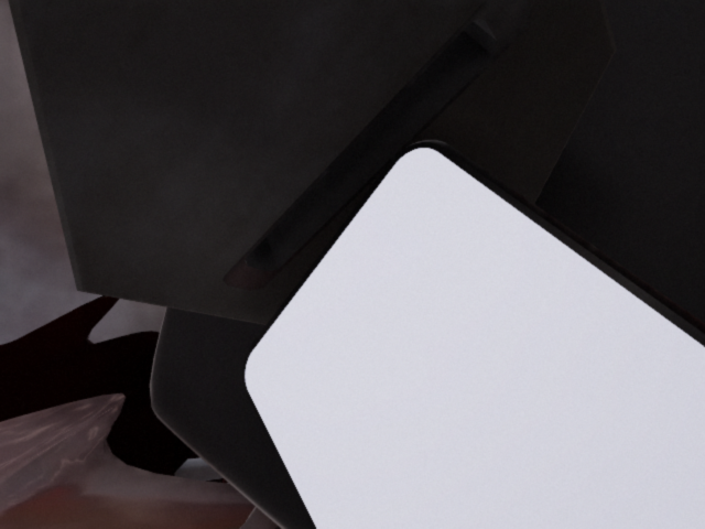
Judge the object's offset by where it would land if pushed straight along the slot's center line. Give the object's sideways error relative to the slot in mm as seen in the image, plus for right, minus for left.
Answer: -18 mm

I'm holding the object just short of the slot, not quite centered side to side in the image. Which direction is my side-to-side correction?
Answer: Rightward.

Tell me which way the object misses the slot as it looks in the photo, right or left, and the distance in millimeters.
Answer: Left, 18 millimeters

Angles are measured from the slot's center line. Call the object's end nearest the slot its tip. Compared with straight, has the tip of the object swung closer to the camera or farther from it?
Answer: farther

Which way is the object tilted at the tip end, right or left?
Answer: Left

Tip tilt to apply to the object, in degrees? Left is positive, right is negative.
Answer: -11.2°

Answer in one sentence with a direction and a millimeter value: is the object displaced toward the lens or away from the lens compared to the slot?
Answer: It is displaced 10 mm away from the lens.

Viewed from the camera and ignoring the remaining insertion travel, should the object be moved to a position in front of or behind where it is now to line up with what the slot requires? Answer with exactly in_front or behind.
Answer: in_front
